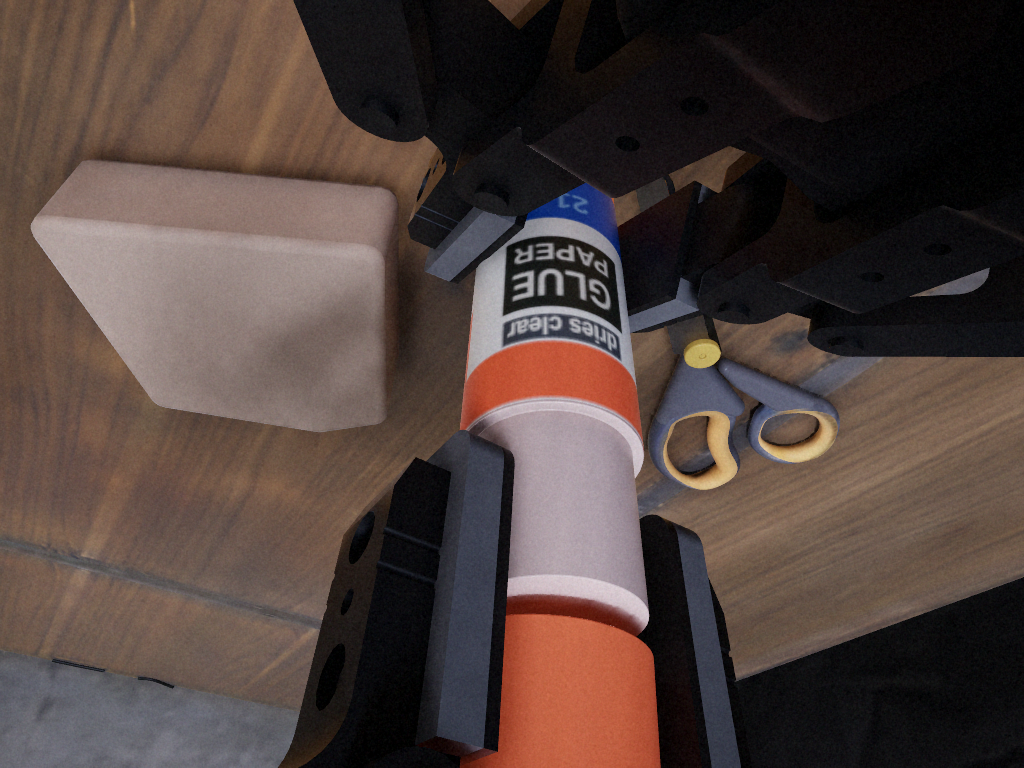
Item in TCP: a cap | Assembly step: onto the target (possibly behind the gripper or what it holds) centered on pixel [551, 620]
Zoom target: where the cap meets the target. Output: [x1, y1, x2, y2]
[400, 378, 790, 768]
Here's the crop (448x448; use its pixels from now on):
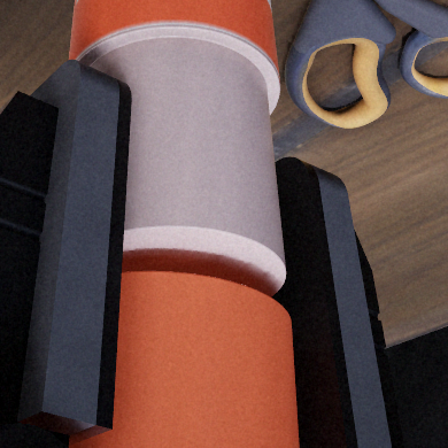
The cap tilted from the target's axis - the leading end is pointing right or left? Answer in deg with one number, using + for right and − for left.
2
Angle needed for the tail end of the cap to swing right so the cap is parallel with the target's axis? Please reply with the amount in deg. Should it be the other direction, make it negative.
2
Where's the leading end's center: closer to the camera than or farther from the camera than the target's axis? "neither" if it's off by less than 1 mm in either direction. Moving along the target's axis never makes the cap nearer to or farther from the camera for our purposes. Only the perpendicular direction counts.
Farther
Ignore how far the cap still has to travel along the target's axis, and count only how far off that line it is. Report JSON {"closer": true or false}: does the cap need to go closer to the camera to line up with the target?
{"closer": true}
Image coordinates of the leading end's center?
[165, 321]
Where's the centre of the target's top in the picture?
[173, 278]
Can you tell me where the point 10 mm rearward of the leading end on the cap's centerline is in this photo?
[162, 420]
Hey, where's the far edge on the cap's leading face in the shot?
[166, 360]
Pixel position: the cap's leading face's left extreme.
[43, 314]
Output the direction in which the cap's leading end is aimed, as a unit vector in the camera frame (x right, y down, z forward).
[0.06, -0.75, 0.66]
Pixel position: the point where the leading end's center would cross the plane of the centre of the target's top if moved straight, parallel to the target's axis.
[165, 296]
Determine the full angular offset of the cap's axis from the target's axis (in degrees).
2
